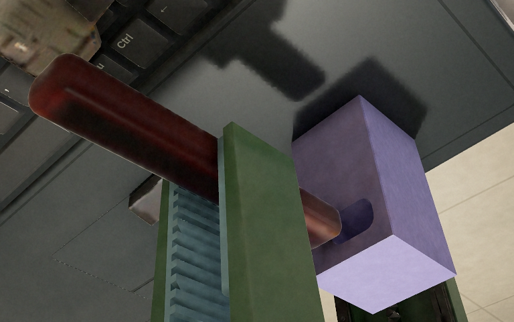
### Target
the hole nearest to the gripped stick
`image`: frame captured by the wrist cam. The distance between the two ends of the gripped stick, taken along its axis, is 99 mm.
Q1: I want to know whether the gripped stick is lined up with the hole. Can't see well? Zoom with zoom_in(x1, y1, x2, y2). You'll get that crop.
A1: zoom_in(270, 160, 400, 290)
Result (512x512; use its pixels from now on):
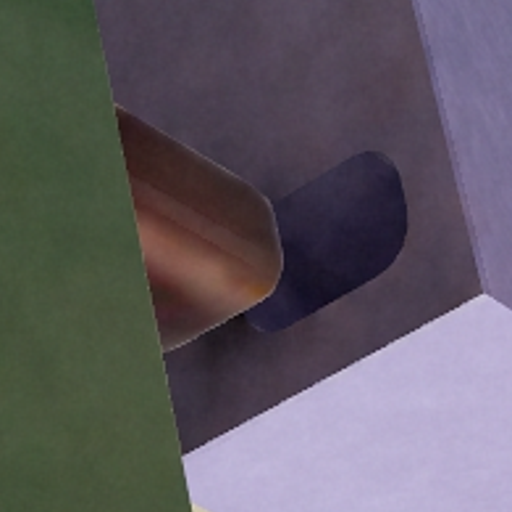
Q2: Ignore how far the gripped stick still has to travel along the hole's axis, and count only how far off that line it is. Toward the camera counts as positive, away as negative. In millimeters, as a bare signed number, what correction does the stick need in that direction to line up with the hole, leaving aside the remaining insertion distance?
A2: 3.3
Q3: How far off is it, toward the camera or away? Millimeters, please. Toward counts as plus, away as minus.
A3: -3.3 mm
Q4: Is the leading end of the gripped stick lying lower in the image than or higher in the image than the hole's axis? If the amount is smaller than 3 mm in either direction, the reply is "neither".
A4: lower
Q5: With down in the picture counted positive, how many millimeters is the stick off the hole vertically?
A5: 6.9 mm
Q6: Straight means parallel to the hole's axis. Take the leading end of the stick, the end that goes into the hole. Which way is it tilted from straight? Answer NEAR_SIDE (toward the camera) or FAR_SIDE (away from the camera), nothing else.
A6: FAR_SIDE
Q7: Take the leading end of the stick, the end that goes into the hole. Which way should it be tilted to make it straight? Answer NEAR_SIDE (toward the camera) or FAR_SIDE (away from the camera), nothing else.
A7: NEAR_SIDE
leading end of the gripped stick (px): (222, 283)
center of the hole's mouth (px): (319, 241)
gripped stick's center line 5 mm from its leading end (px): (182, 261)
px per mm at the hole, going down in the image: 12.4
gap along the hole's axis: 3.7 mm
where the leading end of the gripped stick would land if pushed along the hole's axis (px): (251, 300)
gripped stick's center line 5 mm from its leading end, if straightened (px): (182, 259)
